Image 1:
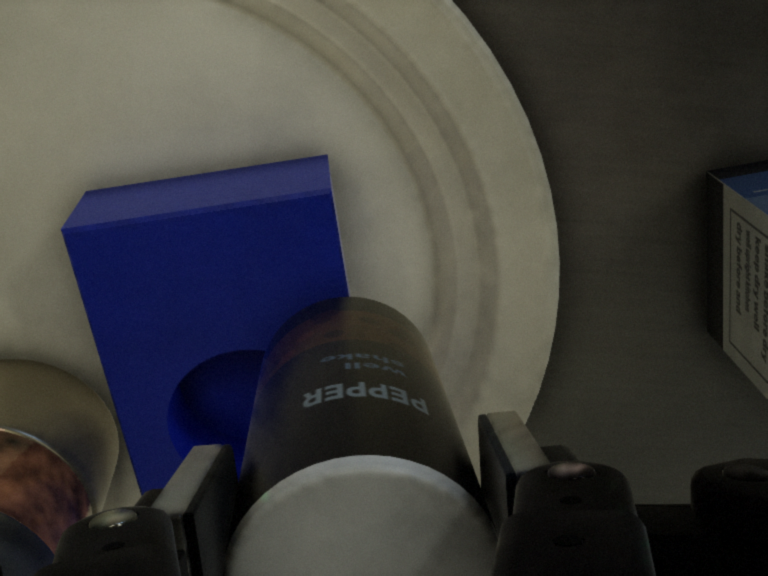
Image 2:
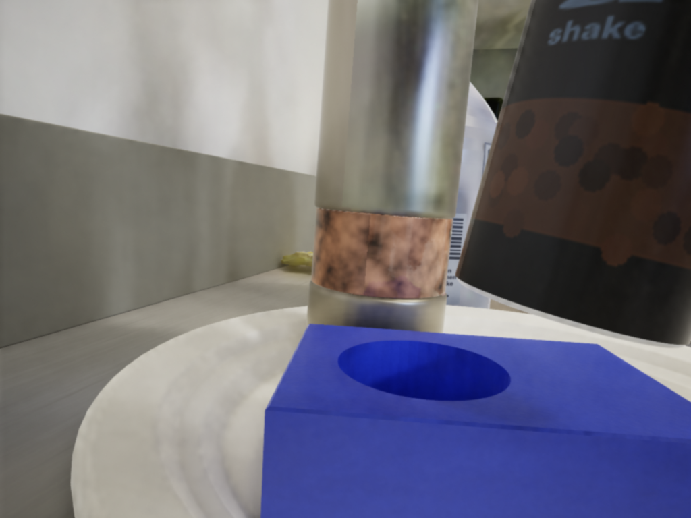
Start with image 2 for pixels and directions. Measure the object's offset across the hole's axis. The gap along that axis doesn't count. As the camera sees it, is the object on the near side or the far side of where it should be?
the near side

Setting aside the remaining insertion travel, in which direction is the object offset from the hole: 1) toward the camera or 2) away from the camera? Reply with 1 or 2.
1

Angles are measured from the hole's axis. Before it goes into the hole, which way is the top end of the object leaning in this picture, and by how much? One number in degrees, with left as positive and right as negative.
-10°

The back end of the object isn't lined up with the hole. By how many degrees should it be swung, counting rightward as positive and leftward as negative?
-10°

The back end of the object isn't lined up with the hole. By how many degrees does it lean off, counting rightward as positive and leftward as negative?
+10°

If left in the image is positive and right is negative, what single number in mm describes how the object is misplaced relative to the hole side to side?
-27.0 mm

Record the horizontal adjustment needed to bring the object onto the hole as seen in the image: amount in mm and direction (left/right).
27.0 mm left

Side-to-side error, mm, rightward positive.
27.0 mm
